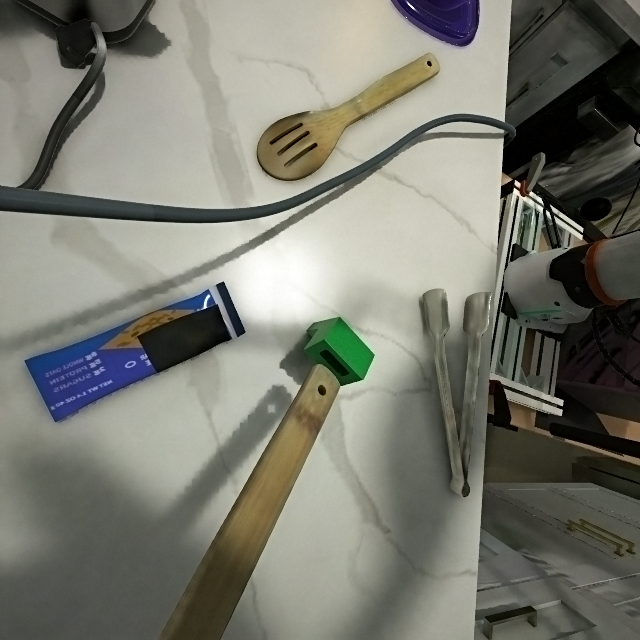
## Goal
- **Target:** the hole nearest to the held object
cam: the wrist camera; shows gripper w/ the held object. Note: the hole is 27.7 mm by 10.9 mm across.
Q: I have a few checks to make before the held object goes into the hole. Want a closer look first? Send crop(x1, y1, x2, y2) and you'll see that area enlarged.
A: crop(200, 280, 400, 480)
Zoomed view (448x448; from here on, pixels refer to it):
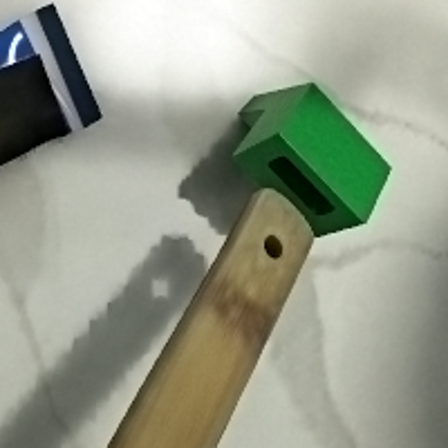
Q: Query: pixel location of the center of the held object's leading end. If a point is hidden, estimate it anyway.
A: (286, 207)
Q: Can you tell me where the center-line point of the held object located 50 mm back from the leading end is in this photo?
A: (220, 332)
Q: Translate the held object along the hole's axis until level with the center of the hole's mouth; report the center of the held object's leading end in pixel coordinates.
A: (299, 184)
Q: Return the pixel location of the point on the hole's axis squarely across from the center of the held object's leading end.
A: (287, 209)
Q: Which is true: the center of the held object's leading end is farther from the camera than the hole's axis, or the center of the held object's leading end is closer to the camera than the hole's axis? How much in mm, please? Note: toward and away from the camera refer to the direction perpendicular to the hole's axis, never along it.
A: Closer, 0.5 mm
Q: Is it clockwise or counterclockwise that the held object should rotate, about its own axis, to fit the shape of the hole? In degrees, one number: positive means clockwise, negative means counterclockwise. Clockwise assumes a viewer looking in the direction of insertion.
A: 2
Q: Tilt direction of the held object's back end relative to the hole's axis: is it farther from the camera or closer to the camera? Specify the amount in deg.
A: Closer, 6°
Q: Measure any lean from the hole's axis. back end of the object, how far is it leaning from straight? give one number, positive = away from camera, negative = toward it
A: -6°
